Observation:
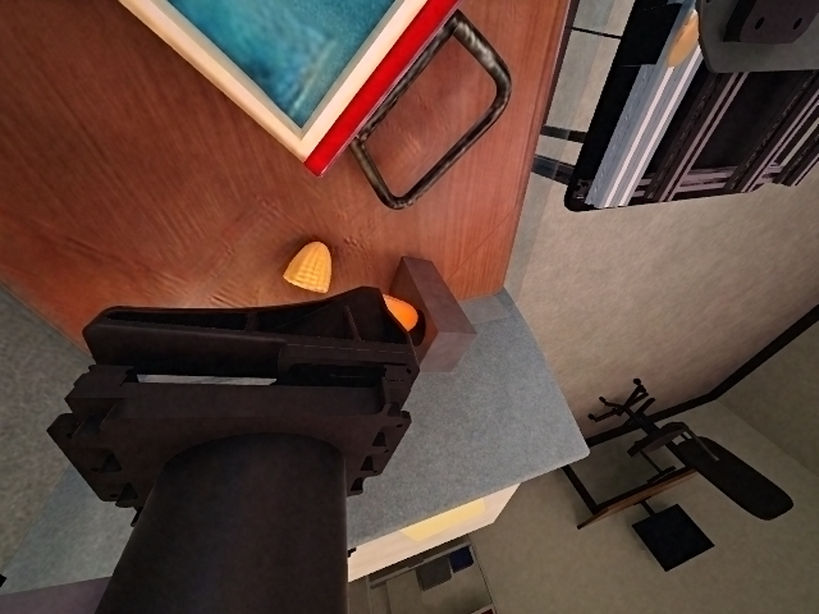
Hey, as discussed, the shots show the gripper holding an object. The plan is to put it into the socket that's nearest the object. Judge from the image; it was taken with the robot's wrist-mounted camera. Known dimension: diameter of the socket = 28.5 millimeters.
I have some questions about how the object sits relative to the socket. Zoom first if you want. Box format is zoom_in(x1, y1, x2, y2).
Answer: zoom_in(340, 260, 470, 390)
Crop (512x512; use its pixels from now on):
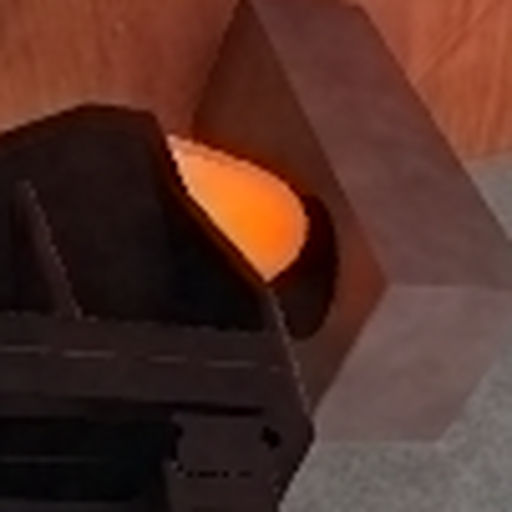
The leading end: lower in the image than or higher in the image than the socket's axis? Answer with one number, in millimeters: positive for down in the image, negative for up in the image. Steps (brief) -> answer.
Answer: Leading end at (301, 227), socket at (301, 267)
Gap along the axis ≈ 2.7 mm
Pushed straight in, it lands at (313, 228)
Its miss has a component of 39.1 px up in the image
Scale that way ≈ 5.17 px/mm
Offset = 39.1 / 5.17 = 7.6 mm
Final answer: -7.6
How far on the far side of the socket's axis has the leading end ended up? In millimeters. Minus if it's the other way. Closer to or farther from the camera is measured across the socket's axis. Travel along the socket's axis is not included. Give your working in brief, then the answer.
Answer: Leading end at (301, 227), socket at (301, 267)
Gap along the axis ≈ 2.7 mm
Pushed straight in, it lands at (313, 228)
Its miss has a component of 9.2 px closer to the camera
Scale that way ≈ 2.39 px/mm
Offset = 9.2 / 2.39 = 3.8 mm
Final answer: -3.8
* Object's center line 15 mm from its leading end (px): (229, 225)
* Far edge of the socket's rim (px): (270, 263)
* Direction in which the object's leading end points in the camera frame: [0.89, 0.04, 0.46]
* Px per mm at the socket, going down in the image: 5.1
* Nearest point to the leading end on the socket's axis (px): (289, 266)
